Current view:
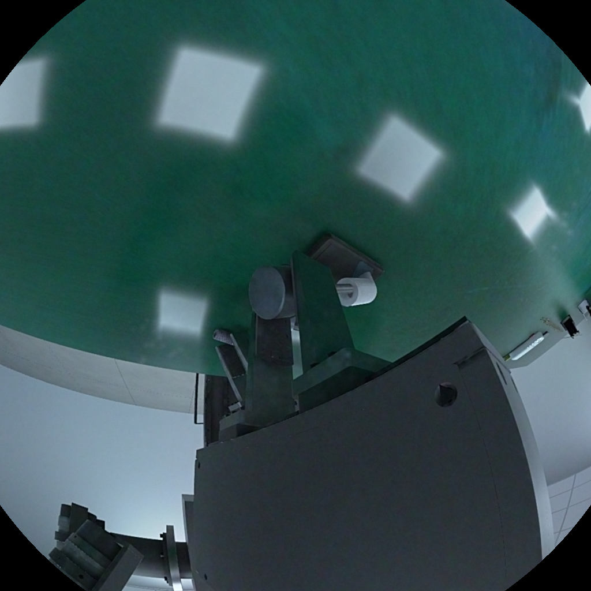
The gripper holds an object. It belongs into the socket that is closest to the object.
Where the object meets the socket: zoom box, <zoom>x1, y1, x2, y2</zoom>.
<zoom>310, 230, 410, 330</zoom>
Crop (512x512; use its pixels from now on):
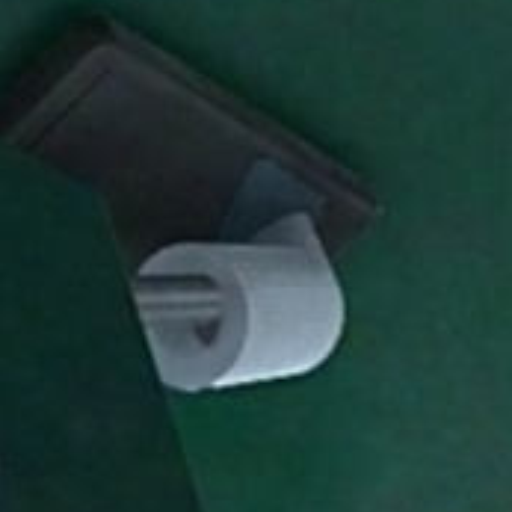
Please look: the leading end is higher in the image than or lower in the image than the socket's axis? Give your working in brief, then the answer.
Leading end at (200, 298), socket at (185, 316)
Gap along the axis ≈ 0.4 mm
Pushed straight in, it lands at (201, 298)
Its miss has a component of 17.0 px toward the top of the picture
Scale that way ≈ 6.2 px/mm
Offset = 17.0 / 6.2 = 2.7 mm
Answer: Higher
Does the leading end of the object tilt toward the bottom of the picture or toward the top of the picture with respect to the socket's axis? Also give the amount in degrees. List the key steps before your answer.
Leading end at (200, 298)
10 mm back along its center line: (169, 300)
If it were straight, that would be at (168, 300)
The difference has a component of 0.1 px toward the bottom of the picture
At about 6.5 px/mm, that's 0.1 / 6.5 = 0.0 mm
Its tail end leans asin(0.0 / 10) = 0° that way
Answer: 0°
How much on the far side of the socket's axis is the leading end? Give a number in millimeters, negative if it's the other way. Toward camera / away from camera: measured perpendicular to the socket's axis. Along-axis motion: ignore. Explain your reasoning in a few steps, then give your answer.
Leading end at (200, 298), socket at (185, 316)
Gap along the axis ≈ 0.4 mm
Pushed straight in, it lands at (201, 298)
Its miss has a component of 17.0 px to the near side
Scale that way ≈ 5.34 px/mm
Offset = 17.0 / 5.34 = 3.2 mm
Answer: -3.2
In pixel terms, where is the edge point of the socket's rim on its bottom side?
(187, 358)
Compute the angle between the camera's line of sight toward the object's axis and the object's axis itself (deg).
29°
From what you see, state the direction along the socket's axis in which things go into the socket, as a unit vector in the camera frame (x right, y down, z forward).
[0.67, -0.04, 0.74]
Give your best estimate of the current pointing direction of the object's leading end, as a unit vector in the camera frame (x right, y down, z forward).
[0.66, -0.04, 0.75]
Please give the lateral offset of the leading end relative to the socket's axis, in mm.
4.2 mm
